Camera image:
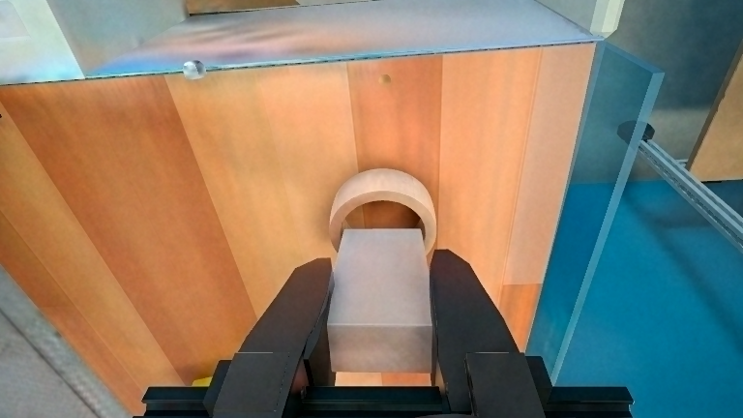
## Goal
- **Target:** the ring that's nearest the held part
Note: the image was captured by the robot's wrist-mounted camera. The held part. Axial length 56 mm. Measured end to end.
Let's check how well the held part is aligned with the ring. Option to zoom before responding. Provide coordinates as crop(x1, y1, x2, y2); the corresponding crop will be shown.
crop(170, 18, 570, 418)
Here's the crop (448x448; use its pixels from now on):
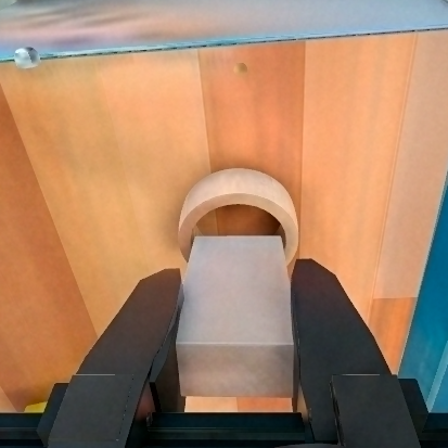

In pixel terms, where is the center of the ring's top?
(238, 243)

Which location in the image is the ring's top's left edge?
(177, 243)

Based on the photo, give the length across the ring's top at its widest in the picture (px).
120

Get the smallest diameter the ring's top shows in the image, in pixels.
92

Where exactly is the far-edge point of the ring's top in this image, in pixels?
(238, 286)

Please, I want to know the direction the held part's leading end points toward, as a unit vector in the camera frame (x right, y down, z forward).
[0.04, -0.36, 0.93]

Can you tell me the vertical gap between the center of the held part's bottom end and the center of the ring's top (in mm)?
4

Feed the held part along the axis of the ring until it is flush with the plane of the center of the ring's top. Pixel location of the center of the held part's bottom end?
(238, 266)

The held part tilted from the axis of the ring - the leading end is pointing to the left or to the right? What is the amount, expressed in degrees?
1° right

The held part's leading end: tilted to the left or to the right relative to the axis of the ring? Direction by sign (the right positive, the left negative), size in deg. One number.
1

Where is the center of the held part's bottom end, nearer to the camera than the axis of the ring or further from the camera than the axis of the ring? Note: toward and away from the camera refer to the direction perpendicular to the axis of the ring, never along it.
Further

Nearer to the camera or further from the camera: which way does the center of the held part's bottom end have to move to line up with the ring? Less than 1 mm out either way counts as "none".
Nearer

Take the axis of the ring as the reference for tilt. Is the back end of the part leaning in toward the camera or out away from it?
toward

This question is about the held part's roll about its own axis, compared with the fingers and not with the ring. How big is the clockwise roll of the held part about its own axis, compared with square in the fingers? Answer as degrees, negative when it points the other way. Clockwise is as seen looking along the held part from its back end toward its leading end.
1

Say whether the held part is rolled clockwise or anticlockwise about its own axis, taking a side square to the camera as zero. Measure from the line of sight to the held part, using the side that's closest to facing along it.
Anticlockwise
